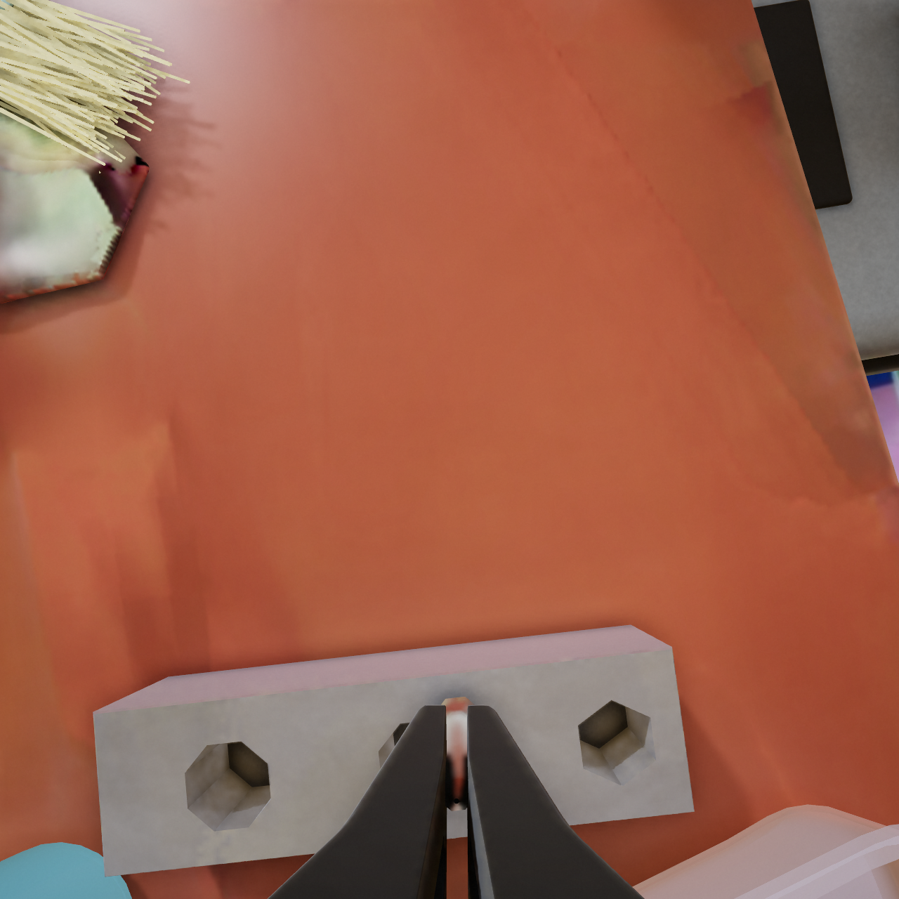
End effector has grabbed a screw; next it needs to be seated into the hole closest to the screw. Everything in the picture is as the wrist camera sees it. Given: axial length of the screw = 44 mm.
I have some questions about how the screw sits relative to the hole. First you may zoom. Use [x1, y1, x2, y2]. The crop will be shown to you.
[310, 549, 660, 899]
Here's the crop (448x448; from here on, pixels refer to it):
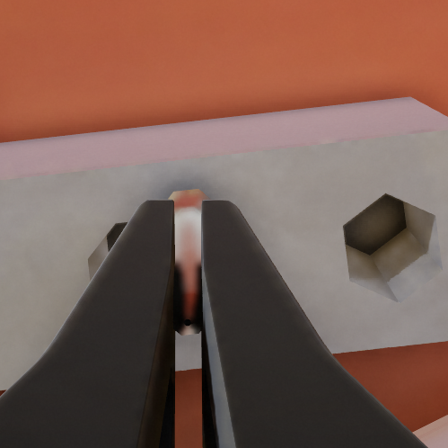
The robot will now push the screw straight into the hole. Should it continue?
Not yet. Shift the screw 5.7 mm left and 7.2 mm toward the bottom of the picture. Then slide it straight in.
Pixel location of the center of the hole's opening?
[143, 275]
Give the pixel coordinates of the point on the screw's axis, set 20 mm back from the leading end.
[188, 257]
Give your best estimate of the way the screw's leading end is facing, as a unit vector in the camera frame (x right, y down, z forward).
[0.01, 0.10, 0.99]
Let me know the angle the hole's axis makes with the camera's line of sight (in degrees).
14
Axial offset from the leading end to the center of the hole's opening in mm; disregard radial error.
Hard to tell from nearly end-on: probably 0 to 11 mm. A side view would help.
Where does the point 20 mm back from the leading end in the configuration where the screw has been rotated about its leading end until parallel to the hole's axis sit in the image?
[187, 258]
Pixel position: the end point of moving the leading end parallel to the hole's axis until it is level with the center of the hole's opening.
[189, 216]
